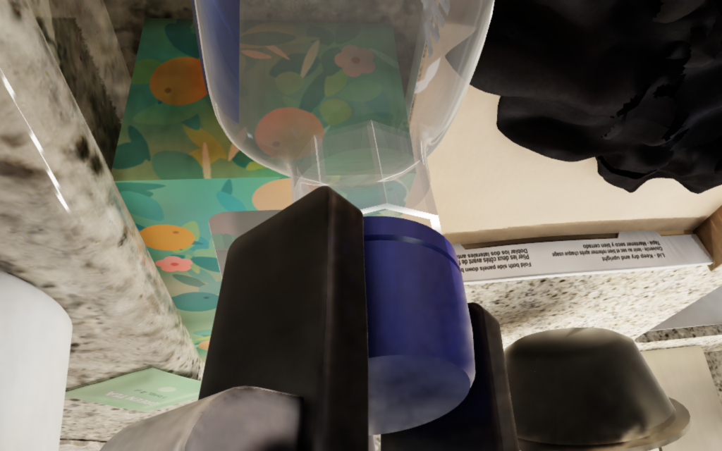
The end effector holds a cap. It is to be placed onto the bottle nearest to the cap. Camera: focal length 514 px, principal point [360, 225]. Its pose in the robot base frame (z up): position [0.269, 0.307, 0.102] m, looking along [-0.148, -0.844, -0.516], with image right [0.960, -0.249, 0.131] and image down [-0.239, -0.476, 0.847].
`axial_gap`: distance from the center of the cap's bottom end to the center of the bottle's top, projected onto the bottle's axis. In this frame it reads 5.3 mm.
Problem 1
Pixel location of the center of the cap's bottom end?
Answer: [363, 277]

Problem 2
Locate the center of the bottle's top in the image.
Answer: [371, 246]

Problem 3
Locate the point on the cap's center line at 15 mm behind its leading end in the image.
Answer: [375, 357]

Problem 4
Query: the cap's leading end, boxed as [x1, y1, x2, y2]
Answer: [267, 211, 456, 328]

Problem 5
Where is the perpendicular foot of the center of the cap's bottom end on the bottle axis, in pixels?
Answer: [376, 274]

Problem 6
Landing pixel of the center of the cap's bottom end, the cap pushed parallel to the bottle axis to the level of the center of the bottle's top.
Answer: [359, 249]

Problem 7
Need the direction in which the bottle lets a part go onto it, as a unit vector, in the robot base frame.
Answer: [0.00, 0.00, -1.00]

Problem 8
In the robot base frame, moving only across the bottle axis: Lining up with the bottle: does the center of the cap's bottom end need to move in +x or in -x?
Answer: +x

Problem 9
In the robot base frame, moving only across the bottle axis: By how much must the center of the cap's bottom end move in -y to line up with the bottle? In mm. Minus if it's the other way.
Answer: 0

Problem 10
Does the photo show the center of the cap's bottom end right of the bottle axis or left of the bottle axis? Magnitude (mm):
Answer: left, 2 mm

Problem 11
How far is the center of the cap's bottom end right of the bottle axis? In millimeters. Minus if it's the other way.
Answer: -2

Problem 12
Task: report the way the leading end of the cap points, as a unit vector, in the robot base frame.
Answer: [-0.04, -0.20, -0.98]

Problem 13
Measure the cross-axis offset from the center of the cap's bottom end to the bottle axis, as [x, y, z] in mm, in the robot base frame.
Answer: [2.3, 0.1, 0.0]

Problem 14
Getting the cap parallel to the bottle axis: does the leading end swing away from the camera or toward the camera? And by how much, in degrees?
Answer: toward, 12°

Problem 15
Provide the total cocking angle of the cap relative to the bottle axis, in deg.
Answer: 12°
